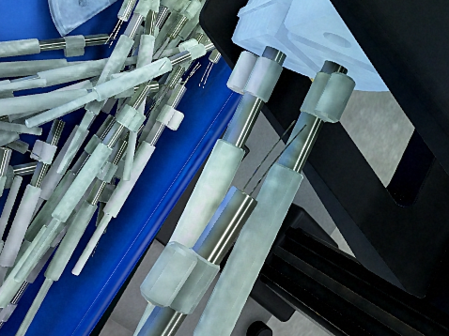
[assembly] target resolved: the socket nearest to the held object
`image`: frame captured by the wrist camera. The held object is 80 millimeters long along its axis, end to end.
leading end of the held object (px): x=300, y=122
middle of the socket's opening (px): x=338, y=37
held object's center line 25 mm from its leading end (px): x=178, y=314
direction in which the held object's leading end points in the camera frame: [0.54, -0.84, 0.07]
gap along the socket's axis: 11.5 mm
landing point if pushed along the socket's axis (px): x=343, y=30
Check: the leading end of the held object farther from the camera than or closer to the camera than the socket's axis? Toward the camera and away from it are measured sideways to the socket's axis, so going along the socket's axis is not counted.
closer
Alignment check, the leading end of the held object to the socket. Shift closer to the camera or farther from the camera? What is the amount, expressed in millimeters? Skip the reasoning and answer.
farther, 3.2 mm
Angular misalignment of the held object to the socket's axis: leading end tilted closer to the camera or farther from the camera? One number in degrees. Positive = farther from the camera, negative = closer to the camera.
+1
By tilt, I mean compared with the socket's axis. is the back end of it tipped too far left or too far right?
left
